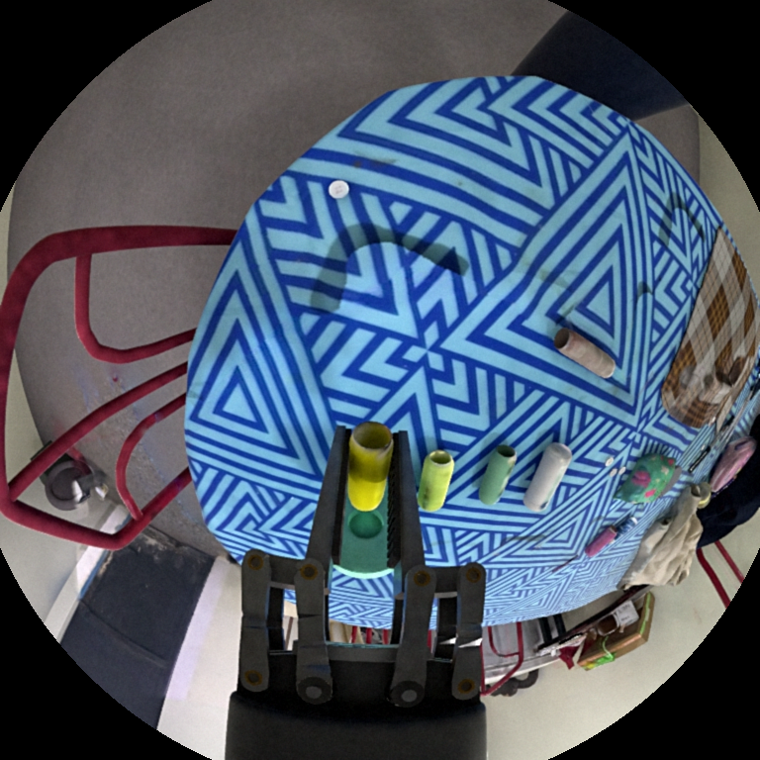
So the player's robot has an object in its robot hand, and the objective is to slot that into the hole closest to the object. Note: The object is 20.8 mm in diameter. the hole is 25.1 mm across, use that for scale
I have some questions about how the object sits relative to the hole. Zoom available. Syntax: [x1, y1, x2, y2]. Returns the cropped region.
[260, 370, 450, 560]
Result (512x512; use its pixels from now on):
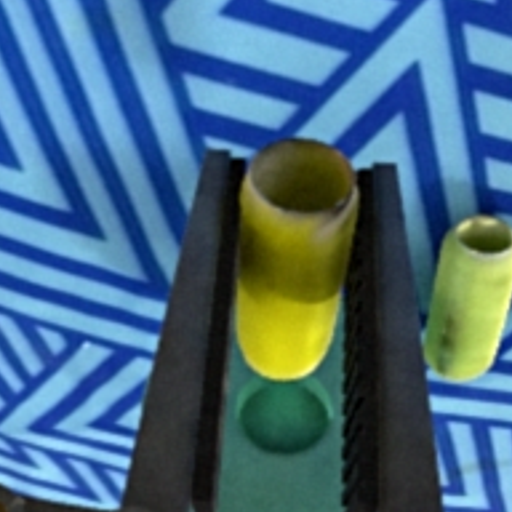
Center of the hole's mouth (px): (283, 410)
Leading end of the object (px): (282, 344)
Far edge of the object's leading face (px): (282, 310)
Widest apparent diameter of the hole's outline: 97 px
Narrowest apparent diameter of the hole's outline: 86 px
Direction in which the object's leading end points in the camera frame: [-0.10, 0.80, 0.59]
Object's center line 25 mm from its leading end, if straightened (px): (282, 291)
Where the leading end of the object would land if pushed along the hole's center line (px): (283, 399)
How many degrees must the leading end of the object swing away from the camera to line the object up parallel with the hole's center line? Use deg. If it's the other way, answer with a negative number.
5
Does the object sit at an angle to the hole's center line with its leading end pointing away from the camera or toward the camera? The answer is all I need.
Toward
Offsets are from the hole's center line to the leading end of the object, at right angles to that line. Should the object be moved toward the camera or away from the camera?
toward the camera
